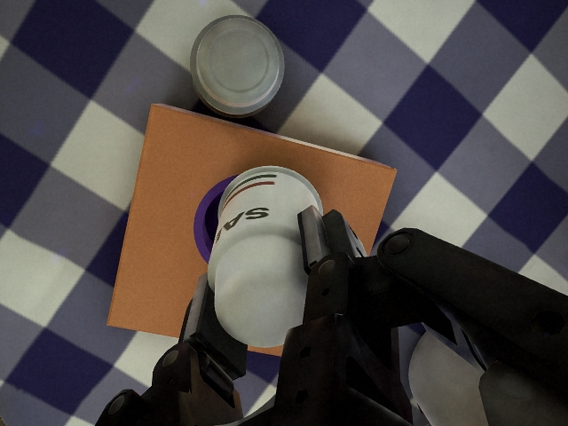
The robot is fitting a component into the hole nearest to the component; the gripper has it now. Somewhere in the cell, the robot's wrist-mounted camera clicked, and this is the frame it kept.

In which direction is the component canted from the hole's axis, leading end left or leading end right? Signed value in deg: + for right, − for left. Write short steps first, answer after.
Leading end at [270, 214]
50 mm back along its center line: [266, 274]
If it were straight, that would be at [284, 252]
The difference has a component of 17.9 px left
At about 3.02 px/mm, that's 17.9 / 3.02 = 5.9 mm
Its tail end leans asin(5.9 / 50) = 7° that way, so its leading end points right
=> 7
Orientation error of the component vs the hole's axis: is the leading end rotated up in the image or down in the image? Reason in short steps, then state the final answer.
Leading end at [270, 214]
50 mm back along its center line: [266, 274]
If it were straight, that would be at [284, 252]
The difference has a component of 22.9 px down in the image
At about 2.86 px/mm, that's 22.9 / 2.86 = 8.0 mm
Its tail end leans asin(8.0 / 50) = 9° that way, so its leading end points up in the image
=> up
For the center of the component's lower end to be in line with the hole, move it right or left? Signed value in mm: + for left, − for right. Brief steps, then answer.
Leading end at [270, 214], hole at [251, 229]
Gap along the axis ≈ 20.7 mm
Pushed straight in, it lands at [266, 204]
Its miss has a component of 16.3 px right
Scale that way ≈ 2.07 px/mm
Offset = 16.3 / 2.07 = 7.9 mm
=> 7.9
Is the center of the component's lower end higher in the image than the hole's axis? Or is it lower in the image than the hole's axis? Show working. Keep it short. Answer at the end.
Leading end at [270, 214], hole at [251, 229]
Gap along the axis ≈ 20.7 mm
Pushed straight in, it lands at [266, 204]
Its miss has a component of 24.5 px up in the image
Scale that way ≈ 2.01 px/mm
Offset = 24.5 / 2.01 = 12.2 mm
=> higher
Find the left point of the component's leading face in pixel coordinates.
[218, 213]
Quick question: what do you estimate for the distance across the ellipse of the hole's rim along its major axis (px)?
96 px
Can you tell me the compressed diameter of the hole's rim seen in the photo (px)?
91 px
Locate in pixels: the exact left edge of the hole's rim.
[202, 230]
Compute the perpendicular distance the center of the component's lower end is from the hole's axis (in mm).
14.5 mm
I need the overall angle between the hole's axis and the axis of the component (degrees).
11°
